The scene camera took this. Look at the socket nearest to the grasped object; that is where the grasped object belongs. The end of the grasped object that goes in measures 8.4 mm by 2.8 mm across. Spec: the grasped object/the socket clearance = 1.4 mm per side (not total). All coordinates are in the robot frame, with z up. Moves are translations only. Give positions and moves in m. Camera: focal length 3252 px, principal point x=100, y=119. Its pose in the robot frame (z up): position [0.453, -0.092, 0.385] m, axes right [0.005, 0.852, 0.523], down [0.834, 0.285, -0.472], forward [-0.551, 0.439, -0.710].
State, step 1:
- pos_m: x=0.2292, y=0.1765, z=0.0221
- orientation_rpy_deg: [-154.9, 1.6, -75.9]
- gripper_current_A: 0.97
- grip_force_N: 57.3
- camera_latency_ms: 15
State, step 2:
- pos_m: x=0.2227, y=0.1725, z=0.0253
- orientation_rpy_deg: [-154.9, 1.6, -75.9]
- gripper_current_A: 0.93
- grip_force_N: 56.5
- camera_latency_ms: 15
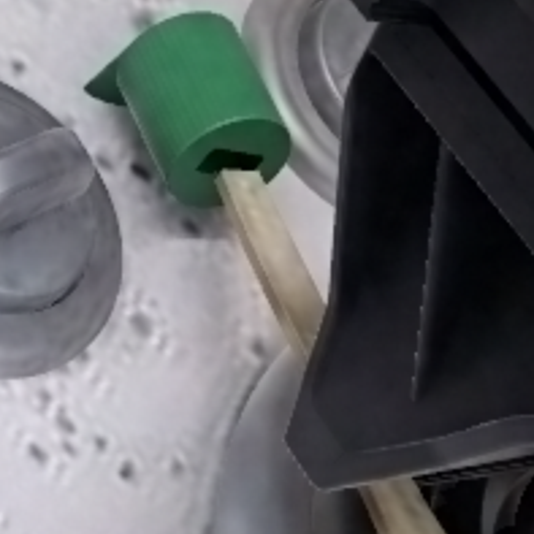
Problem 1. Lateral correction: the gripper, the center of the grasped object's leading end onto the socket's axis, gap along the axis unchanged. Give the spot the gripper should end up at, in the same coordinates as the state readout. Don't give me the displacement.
x=0.2227, y=0.1726, z=0.0250
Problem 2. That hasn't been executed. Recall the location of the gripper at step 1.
x=0.2292, y=0.1765, z=0.0221
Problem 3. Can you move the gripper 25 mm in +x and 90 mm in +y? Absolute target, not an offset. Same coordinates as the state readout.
x=0.2477, y=0.2625, z=0.0253
